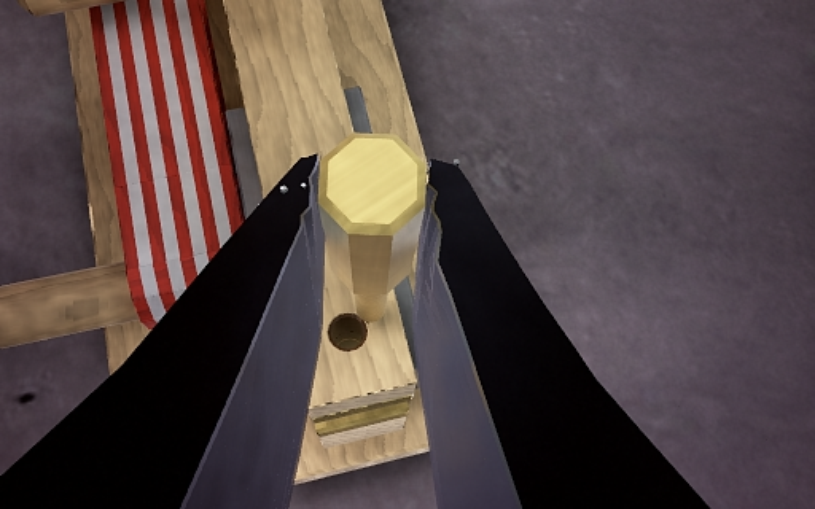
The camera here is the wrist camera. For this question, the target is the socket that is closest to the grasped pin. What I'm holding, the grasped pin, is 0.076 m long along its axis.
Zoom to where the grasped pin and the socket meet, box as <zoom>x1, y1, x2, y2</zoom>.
<zoom>300, 210, 460, 370</zoom>
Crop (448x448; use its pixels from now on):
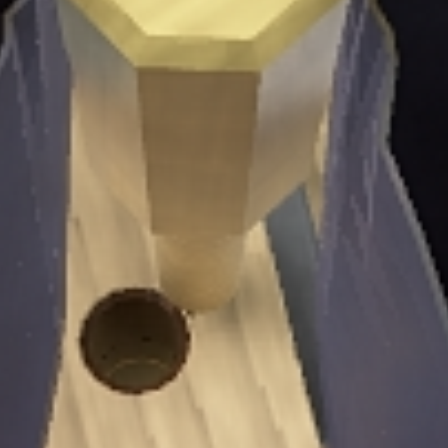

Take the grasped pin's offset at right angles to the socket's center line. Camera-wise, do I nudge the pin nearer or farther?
nearer

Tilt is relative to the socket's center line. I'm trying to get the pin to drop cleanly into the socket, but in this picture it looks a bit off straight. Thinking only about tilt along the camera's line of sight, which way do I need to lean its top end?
Away from the camera

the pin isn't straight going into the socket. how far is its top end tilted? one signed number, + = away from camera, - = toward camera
-6°
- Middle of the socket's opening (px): (135, 339)
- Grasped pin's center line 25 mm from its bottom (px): (200, 200)
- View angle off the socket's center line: 15°

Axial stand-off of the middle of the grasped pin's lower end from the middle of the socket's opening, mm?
Can't tell exactly from nearly end-on: probably 0 to 7 mm. A side view would help.
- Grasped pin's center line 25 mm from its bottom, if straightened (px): (200, 158)
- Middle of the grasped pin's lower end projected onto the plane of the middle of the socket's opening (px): (199, 277)
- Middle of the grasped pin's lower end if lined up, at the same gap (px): (135, 337)
